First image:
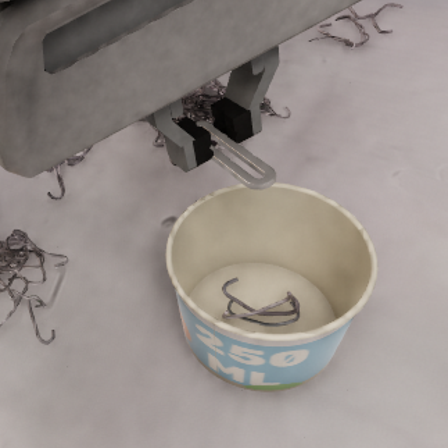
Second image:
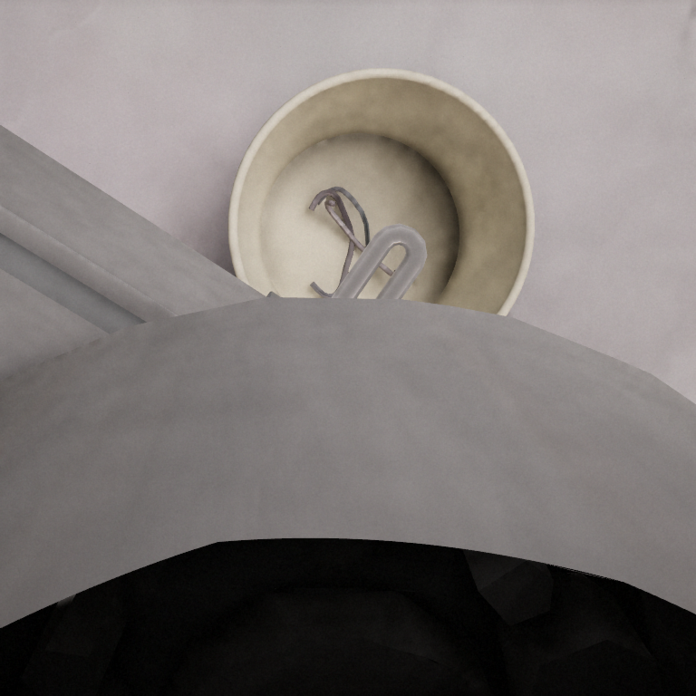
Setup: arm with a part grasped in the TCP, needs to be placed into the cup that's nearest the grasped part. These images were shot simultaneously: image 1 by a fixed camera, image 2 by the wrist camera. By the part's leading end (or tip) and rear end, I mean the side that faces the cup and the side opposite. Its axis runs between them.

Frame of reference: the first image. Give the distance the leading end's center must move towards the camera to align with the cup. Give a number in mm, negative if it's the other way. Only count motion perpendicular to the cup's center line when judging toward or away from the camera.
23

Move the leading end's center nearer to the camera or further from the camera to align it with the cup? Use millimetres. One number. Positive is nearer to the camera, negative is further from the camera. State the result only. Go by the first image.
23

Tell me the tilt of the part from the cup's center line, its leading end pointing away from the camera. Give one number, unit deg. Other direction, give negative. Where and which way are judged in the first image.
-4

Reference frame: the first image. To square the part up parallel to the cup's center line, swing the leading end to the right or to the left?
left

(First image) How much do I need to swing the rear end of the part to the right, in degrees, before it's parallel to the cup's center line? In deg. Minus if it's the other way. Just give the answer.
7
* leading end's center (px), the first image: (227, 156)
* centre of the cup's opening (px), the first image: (266, 252)
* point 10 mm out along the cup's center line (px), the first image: (268, 239)
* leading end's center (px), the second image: (343, 328)
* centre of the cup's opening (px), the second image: (384, 229)
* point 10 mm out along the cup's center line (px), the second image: (389, 227)
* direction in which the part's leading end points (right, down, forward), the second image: [-0.07, -0.26, 0.96]
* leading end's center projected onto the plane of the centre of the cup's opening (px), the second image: (331, 315)
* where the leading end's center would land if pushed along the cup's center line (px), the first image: (225, 213)
